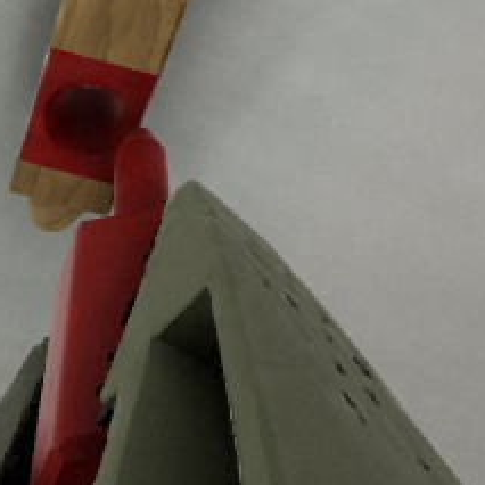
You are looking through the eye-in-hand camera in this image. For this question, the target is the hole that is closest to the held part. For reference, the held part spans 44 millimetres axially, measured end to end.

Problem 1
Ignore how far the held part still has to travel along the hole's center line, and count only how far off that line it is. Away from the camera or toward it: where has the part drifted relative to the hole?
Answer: Away from it

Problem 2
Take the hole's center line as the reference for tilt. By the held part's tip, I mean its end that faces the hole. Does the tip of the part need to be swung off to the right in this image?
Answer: Yes.

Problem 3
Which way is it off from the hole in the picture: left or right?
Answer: Right

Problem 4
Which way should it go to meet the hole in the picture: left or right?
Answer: Left
